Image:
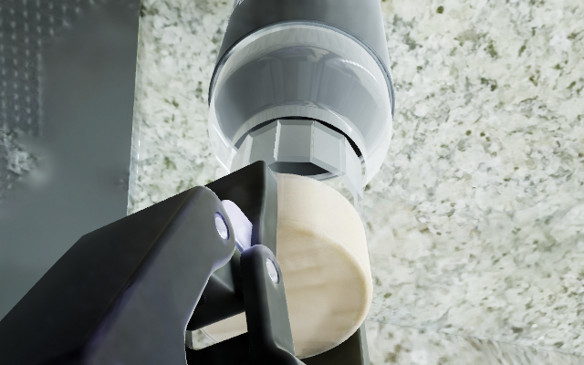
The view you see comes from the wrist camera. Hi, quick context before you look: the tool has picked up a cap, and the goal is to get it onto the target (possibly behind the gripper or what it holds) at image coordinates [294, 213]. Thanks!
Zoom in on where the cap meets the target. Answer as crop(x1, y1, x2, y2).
crop(100, 35, 430, 365)
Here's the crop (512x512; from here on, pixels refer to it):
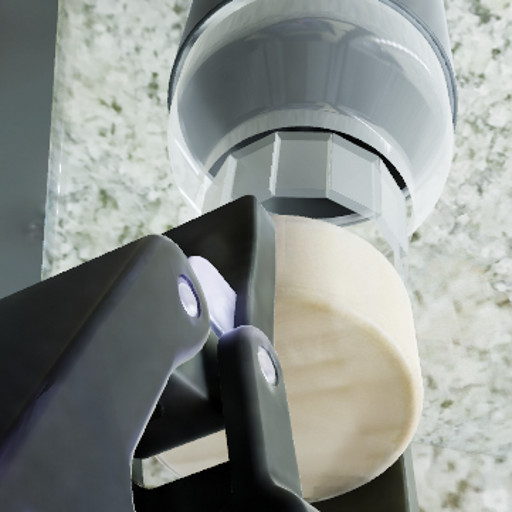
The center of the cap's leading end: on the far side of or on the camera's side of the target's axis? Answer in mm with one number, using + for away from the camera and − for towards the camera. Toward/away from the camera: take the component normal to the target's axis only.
0
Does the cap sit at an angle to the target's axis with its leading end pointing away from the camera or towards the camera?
away
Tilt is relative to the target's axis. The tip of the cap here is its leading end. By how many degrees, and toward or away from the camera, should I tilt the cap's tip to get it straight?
2.2 degrees, toward the camera.
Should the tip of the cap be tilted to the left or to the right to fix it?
The tip should be tilted to the right.
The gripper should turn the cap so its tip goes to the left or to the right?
So the tip goes to the right.
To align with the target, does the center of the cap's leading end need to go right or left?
right
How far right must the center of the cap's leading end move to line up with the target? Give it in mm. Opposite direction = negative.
4
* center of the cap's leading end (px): (278, 323)
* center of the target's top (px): (301, 276)
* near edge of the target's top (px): (309, 186)
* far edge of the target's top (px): (294, 356)
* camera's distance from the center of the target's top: 20.7 cm
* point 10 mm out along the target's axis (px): (299, 309)
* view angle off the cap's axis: 39.3°
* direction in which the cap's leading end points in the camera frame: [0.00, -0.56, 0.83]
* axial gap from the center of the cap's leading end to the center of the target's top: 15 mm
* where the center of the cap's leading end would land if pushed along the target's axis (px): (282, 273)
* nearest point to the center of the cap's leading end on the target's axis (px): (298, 327)
